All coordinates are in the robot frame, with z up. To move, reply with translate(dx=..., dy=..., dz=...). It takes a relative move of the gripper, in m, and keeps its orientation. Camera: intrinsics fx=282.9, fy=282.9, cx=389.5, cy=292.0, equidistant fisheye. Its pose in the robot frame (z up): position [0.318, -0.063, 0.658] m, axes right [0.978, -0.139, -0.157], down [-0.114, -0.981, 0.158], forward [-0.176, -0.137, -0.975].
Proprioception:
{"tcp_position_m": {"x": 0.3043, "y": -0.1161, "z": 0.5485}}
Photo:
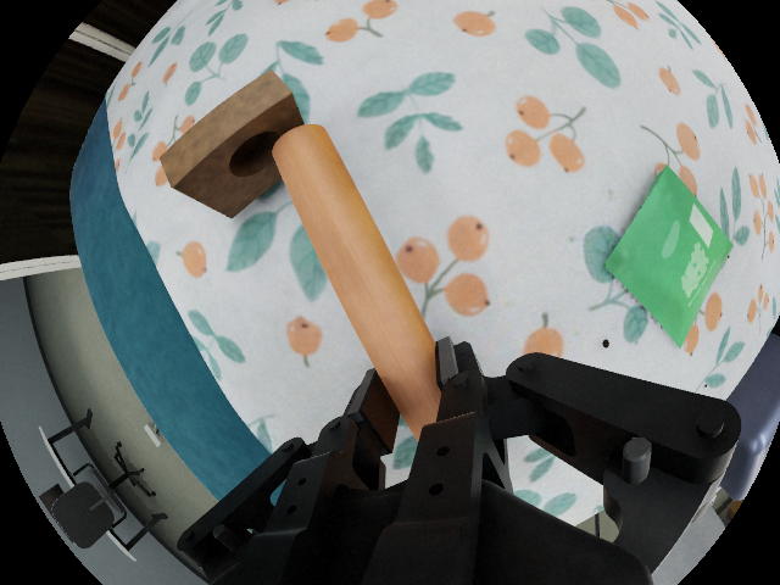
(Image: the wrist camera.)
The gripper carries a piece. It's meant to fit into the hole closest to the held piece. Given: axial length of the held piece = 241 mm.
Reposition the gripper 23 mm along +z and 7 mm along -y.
translate(dx=0.0000, dy=-0.0070, dz=0.0230)
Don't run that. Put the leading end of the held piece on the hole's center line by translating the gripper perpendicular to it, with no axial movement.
translate(dx=-0.0147, dy=-0.0081, dz=0.0093)
